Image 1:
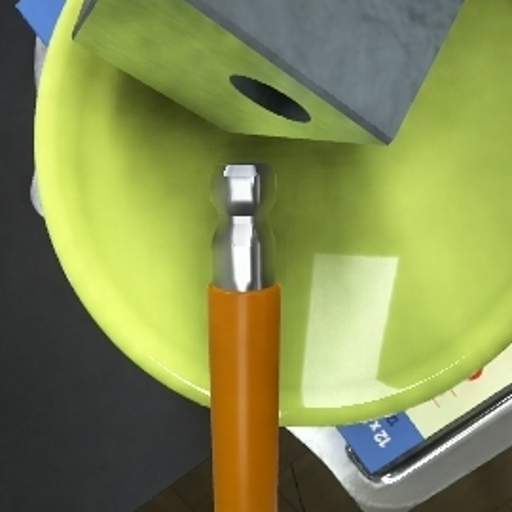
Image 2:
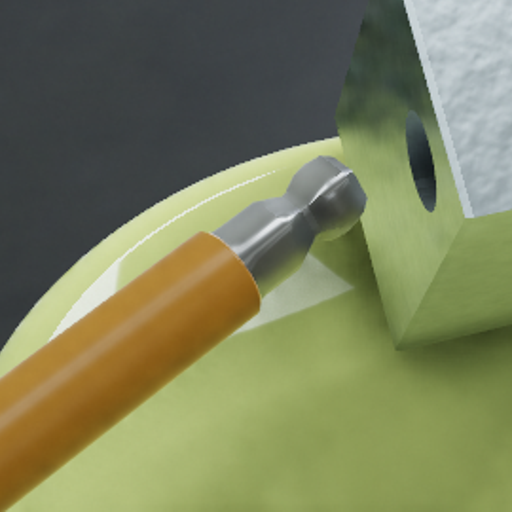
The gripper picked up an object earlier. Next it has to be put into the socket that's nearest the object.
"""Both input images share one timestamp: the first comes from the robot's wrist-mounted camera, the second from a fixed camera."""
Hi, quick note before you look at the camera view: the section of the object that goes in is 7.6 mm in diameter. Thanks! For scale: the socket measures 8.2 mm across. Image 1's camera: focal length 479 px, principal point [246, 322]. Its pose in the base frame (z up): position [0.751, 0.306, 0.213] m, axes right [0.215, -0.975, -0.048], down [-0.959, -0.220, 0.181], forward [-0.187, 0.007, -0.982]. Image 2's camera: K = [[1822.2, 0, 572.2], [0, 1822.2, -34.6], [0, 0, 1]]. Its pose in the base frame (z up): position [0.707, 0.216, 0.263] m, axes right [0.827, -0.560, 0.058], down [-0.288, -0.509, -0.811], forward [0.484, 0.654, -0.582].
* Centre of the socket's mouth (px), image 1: [270, 99]
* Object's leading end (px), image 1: [242, 162]
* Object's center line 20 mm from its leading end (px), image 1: [243, 358]
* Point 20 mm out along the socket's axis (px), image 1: [180, 297]
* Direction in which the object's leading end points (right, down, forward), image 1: [0.00, -0.94, -0.33]
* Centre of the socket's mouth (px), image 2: [420, 161]
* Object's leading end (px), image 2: [347, 181]
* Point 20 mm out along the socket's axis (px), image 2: [166, 214]
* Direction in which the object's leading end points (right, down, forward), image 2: [0.69, -0.51, 0.51]
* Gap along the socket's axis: 6 mm
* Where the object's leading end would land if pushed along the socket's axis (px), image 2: [420, 166]
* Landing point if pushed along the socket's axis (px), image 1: [270, 101]
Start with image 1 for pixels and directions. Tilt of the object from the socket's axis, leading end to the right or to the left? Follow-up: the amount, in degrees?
Left, 26°
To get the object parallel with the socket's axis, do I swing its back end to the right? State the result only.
No
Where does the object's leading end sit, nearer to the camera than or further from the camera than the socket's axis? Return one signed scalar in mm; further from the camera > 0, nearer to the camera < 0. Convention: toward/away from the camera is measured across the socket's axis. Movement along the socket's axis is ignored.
1
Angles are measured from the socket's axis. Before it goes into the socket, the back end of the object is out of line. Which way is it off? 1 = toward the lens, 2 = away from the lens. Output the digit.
2
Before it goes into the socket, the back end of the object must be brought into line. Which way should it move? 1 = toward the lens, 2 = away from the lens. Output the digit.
1
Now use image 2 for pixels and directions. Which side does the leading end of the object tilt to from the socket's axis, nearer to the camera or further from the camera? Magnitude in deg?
Further, 13°
